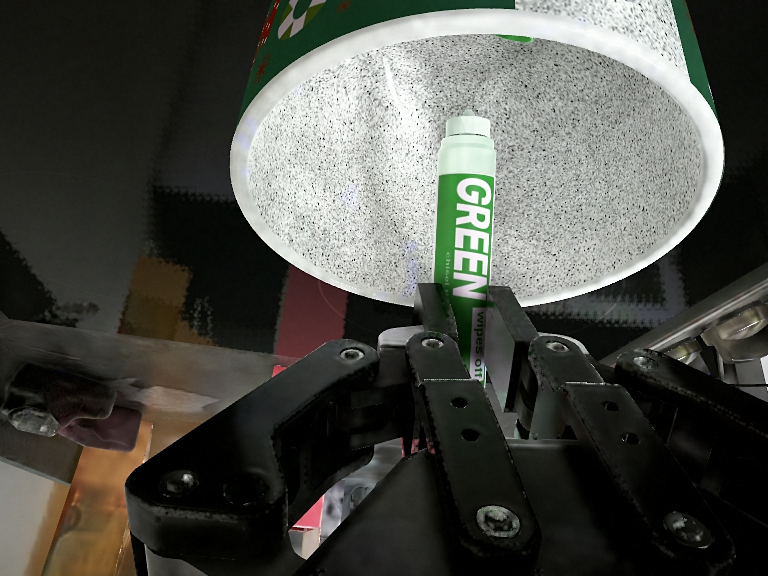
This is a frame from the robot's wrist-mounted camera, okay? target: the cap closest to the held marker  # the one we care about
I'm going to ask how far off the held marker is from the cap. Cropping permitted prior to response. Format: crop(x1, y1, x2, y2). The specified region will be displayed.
crop(300, 0, 600, 300)
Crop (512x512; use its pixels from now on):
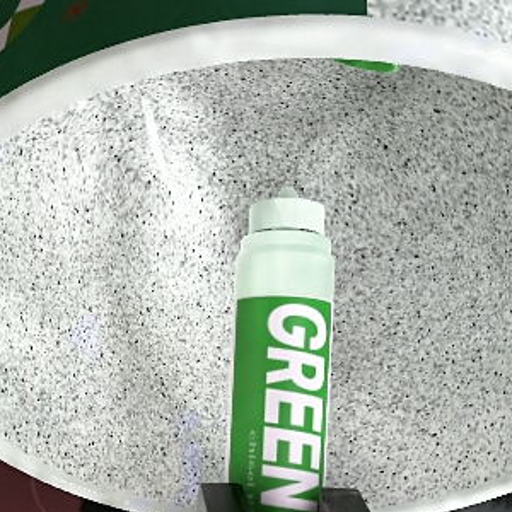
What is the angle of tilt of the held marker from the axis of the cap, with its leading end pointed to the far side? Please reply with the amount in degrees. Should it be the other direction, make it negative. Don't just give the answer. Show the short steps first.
If it were straight, the held marker would be seen about 87° from end-on
It's seen about 74° from end-on
Its rear end leans 87 - 74 = 13° to the near side, so its leading end points to the far side
Answer: +13
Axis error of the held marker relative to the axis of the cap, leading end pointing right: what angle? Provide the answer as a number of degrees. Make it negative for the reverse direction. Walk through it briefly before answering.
Leading end at (288, 187)
50 mm back along its center line: (274, 465)
If it were straight, that would be at (209, 448)
The difference has a component of 66.6 px right
At about 5.35 px/mm, that's 66.6 / 5.35 = 12.4 mm
Its rear end leans asin(12.4 / 50) = 14° that way, so its leading end points left
Answer: -14
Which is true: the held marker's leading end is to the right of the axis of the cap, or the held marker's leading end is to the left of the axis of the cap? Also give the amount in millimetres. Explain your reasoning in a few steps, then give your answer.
Leading end at (288, 187), cap at (353, 58)
Gap along the axis ≈ 23.2 mm
Pushed straight in, it lands at (329, 52)
Its miss has a component of 25.4 px left
Scale that way ≈ 5.8 px/mm
Offset = 25.4 / 5.8 = 4.4 mm
Answer: Left, 4.4 mm
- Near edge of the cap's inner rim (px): (357, 49)
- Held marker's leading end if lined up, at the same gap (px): (311, 193)
